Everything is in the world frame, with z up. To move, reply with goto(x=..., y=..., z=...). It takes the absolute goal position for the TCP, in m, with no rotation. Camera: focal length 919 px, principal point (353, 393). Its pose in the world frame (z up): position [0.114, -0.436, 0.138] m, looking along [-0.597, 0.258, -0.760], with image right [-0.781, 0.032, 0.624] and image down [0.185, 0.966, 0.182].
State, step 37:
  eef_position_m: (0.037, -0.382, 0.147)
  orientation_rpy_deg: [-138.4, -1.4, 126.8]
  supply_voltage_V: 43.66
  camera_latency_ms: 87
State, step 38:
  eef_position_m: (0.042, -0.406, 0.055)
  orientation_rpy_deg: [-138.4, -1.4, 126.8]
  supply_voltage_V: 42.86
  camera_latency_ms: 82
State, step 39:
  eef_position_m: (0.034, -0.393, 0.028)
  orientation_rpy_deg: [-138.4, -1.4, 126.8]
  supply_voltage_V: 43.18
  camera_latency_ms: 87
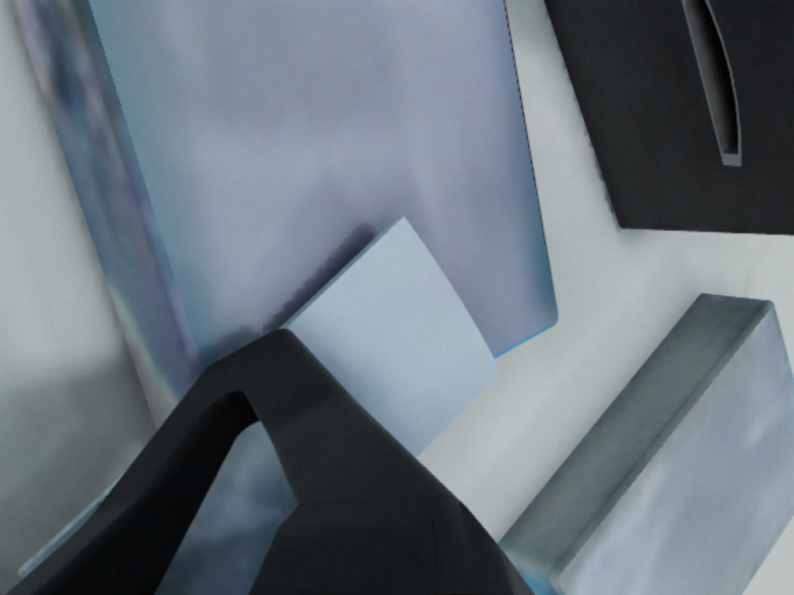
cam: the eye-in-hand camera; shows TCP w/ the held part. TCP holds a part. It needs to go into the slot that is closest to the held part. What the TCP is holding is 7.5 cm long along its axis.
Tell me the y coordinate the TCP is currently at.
-0.393

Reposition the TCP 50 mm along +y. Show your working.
Now at (0.034, -0.393, 0.028)
Move by (0.000, 0.050, 0.000)
x: 0.034 + 0.000 = 0.034
y: -0.393 + 0.050 = -0.343
z: 0.028 + 0.000 = 0.028
=> goto(x=0.034, y=-0.343, z=0.028)
